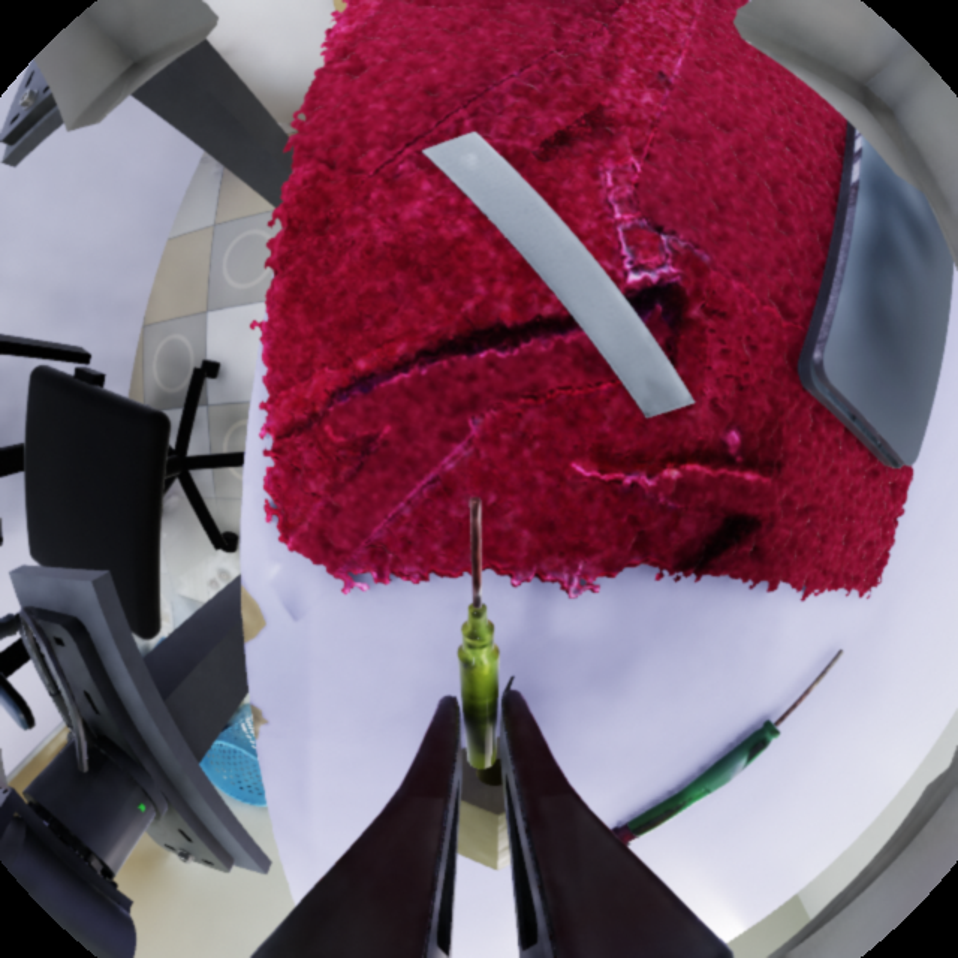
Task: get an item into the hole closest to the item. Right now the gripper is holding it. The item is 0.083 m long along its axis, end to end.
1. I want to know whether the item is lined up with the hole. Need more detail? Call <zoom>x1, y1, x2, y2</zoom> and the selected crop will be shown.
<zoom>410, 690, 580, 860</zoom>
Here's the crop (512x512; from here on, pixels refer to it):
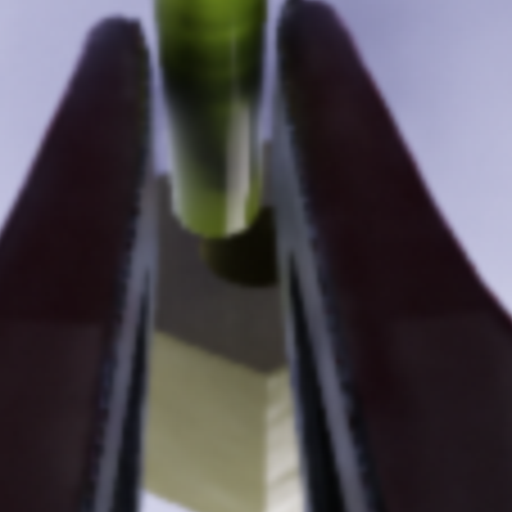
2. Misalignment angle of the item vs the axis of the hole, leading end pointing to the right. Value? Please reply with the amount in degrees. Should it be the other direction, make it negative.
-0.3
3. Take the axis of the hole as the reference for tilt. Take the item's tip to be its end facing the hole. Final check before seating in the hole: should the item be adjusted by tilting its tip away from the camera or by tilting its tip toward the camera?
It should be adjusted by tilting its tip 11.9° toward the camera.
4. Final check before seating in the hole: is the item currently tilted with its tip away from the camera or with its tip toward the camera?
It is tilted with its tip 11.9° away from the camera.
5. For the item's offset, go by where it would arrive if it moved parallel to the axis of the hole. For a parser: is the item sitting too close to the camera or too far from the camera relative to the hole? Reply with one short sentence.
It is too close to the camera.
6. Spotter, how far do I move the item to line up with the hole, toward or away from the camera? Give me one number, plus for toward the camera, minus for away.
-5 mm
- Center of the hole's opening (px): (259, 246)
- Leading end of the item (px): (216, 204)
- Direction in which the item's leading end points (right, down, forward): [0.02, 0.92, 0.40]
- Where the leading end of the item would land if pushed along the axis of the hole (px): (219, 279)
